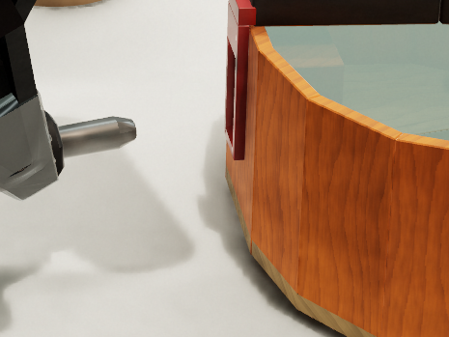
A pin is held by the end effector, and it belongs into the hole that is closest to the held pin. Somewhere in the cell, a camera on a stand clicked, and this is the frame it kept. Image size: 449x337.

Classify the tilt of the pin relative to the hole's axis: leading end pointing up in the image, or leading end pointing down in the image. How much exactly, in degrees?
Up, 7°

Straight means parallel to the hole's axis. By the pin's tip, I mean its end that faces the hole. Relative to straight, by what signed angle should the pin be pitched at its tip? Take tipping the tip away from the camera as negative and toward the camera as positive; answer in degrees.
+10°

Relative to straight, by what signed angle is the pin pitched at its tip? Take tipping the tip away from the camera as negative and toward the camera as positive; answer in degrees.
-10°

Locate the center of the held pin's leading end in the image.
[133, 129]

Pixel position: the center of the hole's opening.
[230, 92]

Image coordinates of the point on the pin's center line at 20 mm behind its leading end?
[59, 143]

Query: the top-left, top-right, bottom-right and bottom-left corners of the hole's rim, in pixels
[228, 41], [235, 58], [232, 143], [226, 125]

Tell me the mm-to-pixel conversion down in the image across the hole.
3.9

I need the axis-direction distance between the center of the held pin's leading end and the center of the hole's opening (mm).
26 mm

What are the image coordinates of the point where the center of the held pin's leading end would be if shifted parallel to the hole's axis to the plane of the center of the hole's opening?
[232, 123]

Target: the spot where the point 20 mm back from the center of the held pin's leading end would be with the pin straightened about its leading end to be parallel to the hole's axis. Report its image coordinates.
[55, 133]

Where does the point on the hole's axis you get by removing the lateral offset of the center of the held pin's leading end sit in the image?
[131, 98]
